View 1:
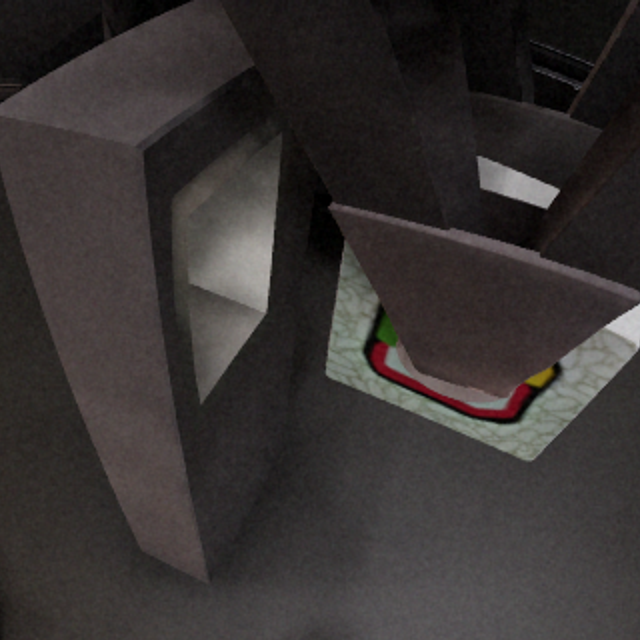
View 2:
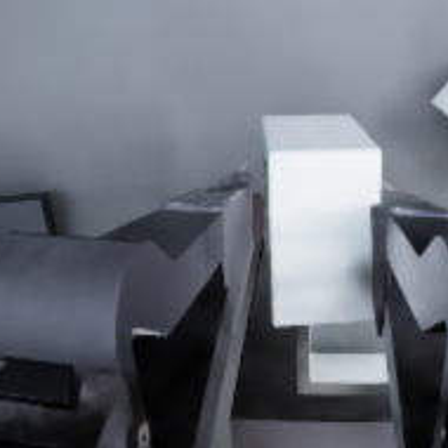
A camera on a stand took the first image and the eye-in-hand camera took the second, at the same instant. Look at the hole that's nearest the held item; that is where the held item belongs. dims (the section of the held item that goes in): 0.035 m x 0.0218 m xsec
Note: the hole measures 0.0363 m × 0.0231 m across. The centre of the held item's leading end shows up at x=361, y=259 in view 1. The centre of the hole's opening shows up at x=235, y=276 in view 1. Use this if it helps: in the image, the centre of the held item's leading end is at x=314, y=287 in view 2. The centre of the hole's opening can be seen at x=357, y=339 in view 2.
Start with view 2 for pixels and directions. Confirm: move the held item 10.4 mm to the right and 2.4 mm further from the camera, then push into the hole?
No. Turn the held item 7° clockwise, as seen from its rear end. Then make that move, and push it straight in.
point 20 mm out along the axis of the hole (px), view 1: x=365, y=328
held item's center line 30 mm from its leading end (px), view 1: x=553, y=340
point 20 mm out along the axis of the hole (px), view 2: x=362, y=263
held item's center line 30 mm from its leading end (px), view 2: x=314, y=159
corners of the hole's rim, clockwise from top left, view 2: x=309, y=302, x=396, y=303, x=416, y=382, x=308, y=382
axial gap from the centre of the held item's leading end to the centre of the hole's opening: 14.6 mm
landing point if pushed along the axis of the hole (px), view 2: x=313, y=342
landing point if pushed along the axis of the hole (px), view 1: x=271, y=225
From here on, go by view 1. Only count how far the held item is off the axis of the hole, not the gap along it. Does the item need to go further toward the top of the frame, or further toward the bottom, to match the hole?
Further toward the bottom
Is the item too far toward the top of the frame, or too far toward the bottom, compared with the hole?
Too far toward the top
